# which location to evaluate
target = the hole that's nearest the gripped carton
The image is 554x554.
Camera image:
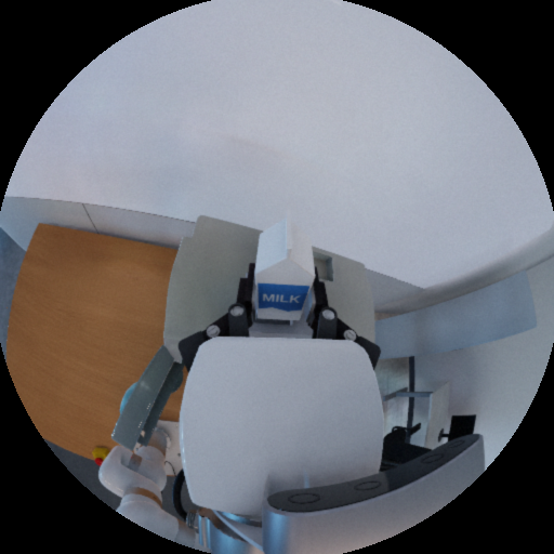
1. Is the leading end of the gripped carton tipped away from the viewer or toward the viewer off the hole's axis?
Toward
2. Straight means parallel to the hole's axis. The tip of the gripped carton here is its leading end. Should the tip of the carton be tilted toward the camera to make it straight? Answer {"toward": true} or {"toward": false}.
{"toward": false}
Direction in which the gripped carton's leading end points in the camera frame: [-0.06, 0.60, 0.80]
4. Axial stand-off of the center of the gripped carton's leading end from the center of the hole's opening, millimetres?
Hard to tell from this far: roughly 0 to 18 mm. A closer look would settle it.
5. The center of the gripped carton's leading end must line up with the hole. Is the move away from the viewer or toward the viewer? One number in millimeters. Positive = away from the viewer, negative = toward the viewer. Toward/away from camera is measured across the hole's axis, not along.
+0.3
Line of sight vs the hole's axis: 24°
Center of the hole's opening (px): (272, 304)
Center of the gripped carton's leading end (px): (278, 301)
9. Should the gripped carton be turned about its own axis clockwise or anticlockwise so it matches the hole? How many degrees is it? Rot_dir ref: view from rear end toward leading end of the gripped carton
1° clockwise
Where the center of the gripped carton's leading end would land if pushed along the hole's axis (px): (278, 305)
